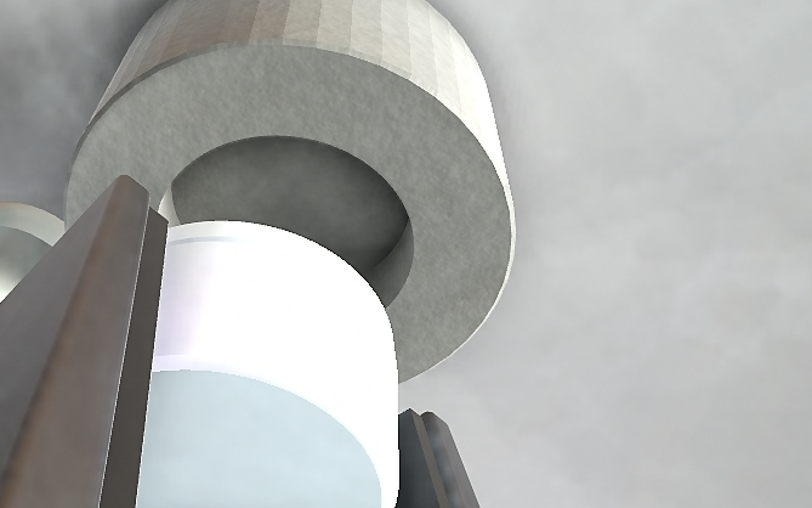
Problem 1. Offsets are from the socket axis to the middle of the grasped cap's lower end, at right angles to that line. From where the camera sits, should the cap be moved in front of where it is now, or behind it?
behind

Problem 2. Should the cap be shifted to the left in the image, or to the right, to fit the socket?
It should be shifted to the right.

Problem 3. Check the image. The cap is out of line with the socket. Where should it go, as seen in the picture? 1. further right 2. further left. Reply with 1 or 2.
1
